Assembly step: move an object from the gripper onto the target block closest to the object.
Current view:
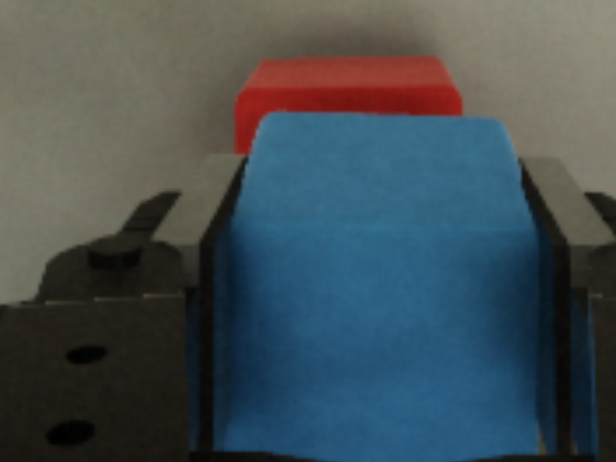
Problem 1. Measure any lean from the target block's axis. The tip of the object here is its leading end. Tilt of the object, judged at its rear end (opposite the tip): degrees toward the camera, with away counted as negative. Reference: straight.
-10°
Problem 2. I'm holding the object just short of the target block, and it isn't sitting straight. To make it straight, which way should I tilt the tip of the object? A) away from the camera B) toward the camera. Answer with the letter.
A
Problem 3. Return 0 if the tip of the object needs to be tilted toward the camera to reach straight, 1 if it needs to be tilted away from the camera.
1
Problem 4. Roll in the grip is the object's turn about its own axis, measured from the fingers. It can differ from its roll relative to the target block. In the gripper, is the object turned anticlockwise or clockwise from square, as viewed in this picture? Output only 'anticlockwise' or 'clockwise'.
clockwise
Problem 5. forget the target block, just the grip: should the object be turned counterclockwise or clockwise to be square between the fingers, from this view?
counterclockwise
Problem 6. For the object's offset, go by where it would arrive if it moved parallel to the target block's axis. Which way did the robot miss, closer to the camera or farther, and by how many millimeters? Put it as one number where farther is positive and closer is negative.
-1.6 mm
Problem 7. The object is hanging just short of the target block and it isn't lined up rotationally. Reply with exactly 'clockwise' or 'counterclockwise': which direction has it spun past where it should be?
clockwise
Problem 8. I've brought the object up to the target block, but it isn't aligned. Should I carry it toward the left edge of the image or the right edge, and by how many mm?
The left edge, 4.4 mm
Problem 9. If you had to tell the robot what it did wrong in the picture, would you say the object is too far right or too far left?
I'd say it's too far right.
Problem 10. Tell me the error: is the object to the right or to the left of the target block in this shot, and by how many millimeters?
To the right, 4.4 millimeters
